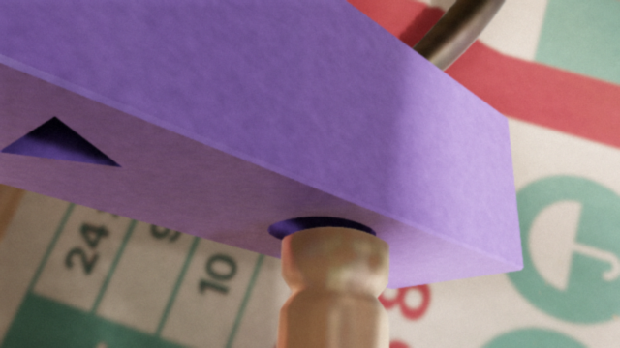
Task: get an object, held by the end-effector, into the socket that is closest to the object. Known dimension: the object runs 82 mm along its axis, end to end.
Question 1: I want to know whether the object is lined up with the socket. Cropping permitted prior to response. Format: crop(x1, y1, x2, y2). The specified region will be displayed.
crop(180, 68, 460, 348)
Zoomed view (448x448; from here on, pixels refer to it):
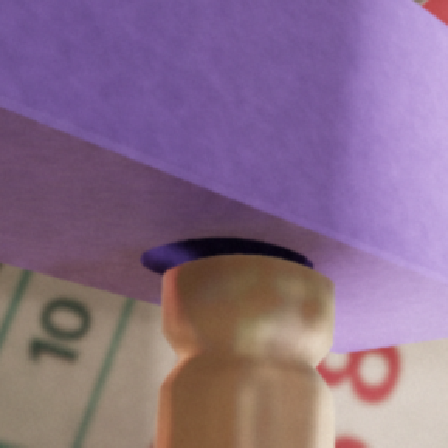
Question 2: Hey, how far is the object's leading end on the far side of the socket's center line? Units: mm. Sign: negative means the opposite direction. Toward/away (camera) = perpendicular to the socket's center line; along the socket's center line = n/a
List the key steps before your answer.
Leading end at (249, 277), socket at (227, 264)
Gap along the axis ≈ 1.9 mm
Pushed straight in, it lands at (250, 256)
Its miss has a component of 8.7 px nearer to the camera
Scale that way ≈ 3.26 px/mm
Offset = 8.7 / 3.26 = 2.7 mm
=> -2.7
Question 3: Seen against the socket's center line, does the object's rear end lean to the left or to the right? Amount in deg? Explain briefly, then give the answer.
Leading end at (249, 277)
10 mm back along its center line: (246, 395)
If it were straight, that would be at (249, 395)
The difference has a component of 2.6 px to the left
At about 12.21 px/mm, that's 2.6 / 12.21 = 0.2 mm
Its rear end leans asin(0.2 / 10) = 1° that way, so its leading end points to the right
=> Left, 1 deg
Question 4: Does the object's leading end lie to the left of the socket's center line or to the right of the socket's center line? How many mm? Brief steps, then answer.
Leading end at (249, 277), socket at (227, 264)
Gap along the axis ≈ 1.9 mm
Pushed straight in, it lands at (250, 256)
Its miss has a component of 22.7 px to the right
Scale that way ≈ 11.42 px/mm
Offset = 22.7 / 11.42 = 2.0 mm
=> Right, 2.0 mm
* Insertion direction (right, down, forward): [0.02, -0.93, 0.37]
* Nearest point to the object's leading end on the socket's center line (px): (226, 285)
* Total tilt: 1 deg
